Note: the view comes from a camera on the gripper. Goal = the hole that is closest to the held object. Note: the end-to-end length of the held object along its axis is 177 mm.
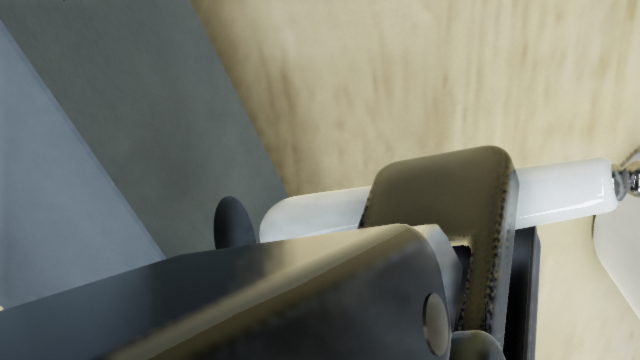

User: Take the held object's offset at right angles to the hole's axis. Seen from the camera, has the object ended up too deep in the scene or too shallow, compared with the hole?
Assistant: Too shallow
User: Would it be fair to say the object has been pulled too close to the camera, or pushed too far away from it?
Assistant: pulled
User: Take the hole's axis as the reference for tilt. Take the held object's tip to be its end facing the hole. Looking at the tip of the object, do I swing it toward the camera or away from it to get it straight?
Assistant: Toward
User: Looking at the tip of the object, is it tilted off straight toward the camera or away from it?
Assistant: Away
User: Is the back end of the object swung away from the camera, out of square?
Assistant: No
